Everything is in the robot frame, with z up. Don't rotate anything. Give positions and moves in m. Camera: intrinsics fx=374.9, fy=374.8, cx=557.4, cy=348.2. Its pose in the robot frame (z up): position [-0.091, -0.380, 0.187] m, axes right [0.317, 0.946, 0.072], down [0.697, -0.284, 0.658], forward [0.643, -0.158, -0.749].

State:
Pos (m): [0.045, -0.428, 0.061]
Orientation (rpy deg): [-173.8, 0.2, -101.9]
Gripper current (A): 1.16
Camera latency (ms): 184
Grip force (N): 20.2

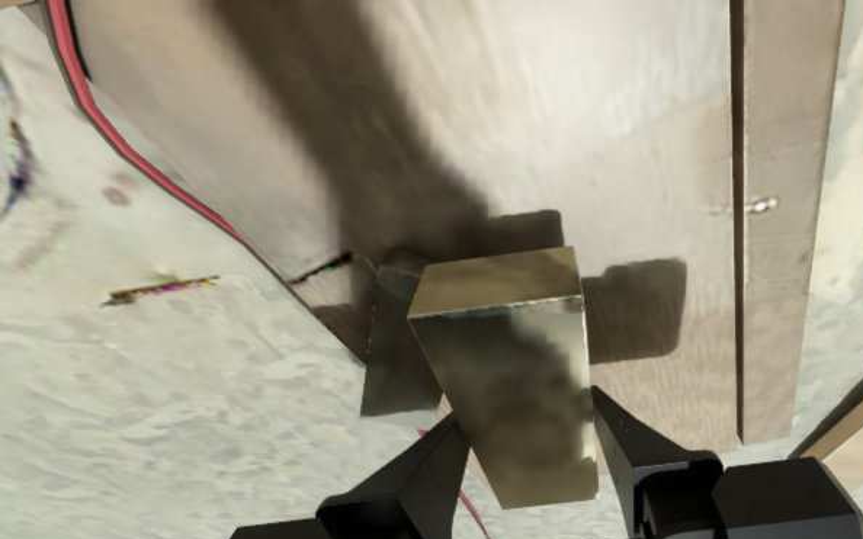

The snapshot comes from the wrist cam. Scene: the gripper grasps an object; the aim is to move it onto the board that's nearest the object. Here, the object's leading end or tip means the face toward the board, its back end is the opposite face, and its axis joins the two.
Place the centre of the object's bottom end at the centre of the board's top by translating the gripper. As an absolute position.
[0.040, -0.416, 0.033]
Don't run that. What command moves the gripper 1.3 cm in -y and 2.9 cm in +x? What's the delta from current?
[0.029, -0.013, 0.000]
